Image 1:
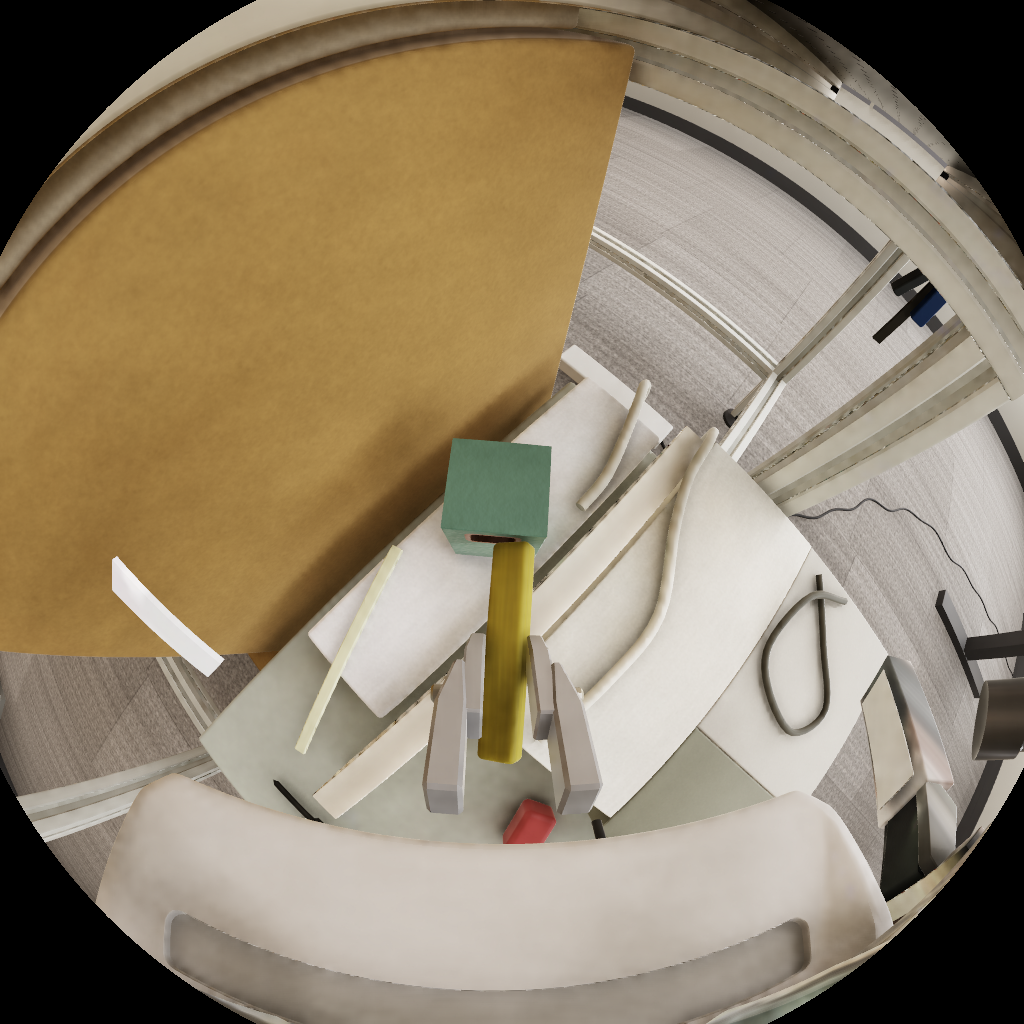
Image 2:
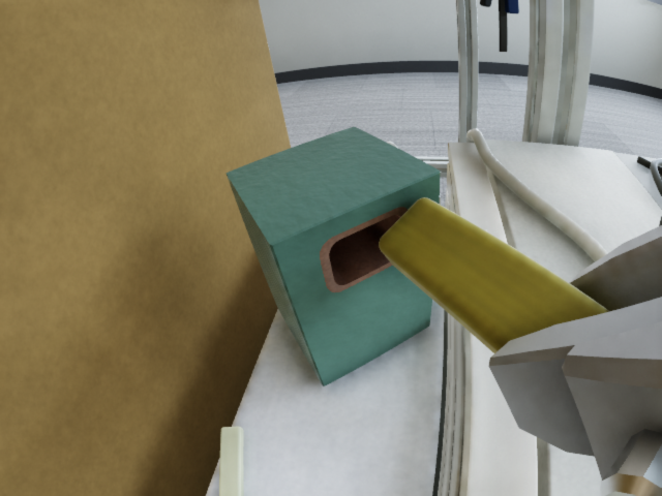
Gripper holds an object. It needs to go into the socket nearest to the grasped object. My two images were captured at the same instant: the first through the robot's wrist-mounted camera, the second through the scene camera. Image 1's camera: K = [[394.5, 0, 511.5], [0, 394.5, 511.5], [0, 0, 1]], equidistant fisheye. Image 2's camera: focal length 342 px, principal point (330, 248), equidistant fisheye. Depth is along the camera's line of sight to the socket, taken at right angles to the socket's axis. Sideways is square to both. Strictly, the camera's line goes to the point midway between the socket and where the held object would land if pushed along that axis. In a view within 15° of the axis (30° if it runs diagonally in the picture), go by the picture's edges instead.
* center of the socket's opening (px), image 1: (492, 539)
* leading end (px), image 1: (514, 543)
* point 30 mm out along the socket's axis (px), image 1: (487, 599)
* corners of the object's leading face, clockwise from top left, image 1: (492, 541), (527, 539), (535, 546), (502, 547)
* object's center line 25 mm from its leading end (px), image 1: (510, 594)
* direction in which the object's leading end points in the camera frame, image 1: [0.07, -0.93, 0.36]
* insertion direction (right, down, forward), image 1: [0.08, -0.96, 0.28]
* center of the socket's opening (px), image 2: (369, 250)
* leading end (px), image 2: (405, 228)
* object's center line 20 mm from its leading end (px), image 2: (456, 264)
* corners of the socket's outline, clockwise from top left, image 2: (326, 245), (402, 210), (403, 255), (336, 289)
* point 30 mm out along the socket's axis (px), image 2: (442, 324)
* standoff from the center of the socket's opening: 2.0 mm
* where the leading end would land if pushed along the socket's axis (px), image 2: (401, 224)
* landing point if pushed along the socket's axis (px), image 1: (514, 540)
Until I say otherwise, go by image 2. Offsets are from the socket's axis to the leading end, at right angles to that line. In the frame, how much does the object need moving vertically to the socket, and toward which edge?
11.0 mm, toward the bottom edge
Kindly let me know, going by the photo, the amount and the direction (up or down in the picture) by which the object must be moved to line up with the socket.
Down, 11.0 mm
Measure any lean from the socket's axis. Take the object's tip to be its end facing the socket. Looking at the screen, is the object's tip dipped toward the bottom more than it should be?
Yes
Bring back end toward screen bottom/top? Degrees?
Toward screen bottom, 3°
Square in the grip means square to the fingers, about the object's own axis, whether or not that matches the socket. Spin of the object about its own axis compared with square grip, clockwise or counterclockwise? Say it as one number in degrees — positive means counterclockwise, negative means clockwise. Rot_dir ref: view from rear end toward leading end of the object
27
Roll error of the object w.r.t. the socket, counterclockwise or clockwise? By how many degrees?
25° counterclockwise
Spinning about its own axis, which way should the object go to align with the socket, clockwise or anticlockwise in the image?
It should go clockwise.
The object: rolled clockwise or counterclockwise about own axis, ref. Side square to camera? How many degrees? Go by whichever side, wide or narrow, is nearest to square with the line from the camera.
15° clockwise
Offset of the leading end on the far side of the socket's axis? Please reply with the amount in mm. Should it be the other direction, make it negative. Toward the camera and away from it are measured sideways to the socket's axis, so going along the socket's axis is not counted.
2.8
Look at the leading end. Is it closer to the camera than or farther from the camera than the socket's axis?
farther
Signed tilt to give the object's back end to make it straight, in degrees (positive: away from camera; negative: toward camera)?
+4°
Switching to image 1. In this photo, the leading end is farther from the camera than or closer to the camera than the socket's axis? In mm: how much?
3.5 mm closer
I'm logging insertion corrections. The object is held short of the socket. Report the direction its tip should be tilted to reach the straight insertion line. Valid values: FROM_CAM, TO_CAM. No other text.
TO_CAM
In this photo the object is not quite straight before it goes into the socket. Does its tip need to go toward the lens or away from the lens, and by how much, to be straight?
Toward the lens, 5°
